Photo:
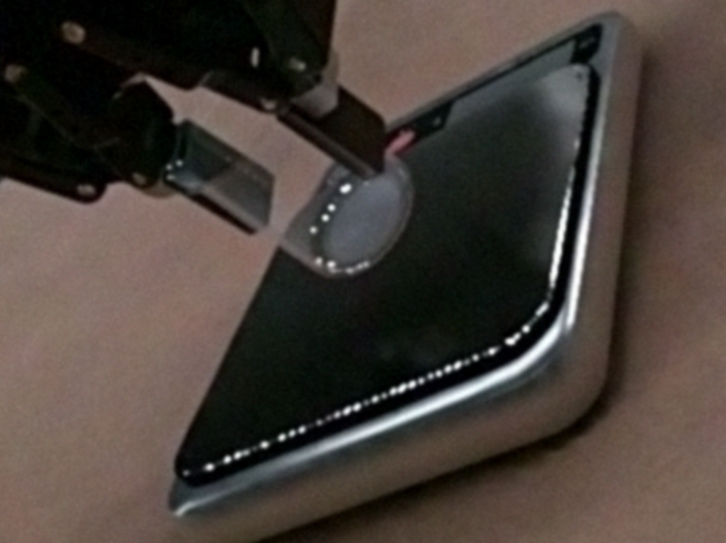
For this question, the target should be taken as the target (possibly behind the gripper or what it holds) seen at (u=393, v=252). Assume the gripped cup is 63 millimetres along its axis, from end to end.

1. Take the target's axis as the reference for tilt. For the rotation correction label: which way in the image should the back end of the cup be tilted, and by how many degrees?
Right, 11.4°
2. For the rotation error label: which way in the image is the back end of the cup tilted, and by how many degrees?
Left, 11.4°
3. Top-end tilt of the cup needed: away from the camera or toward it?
The top end needs tilting 14.7° away from the camera.
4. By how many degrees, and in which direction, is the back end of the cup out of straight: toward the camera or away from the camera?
14.7°, toward the camera
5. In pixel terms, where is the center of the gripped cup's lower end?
(365, 220)
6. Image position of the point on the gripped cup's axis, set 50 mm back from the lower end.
(255, 138)
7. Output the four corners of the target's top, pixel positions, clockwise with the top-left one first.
(296, 202), (598, 46), (548, 332), (154, 492)
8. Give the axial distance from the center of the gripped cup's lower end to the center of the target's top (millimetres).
14.0 mm
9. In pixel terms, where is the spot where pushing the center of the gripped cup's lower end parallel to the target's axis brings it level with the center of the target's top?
(391, 252)
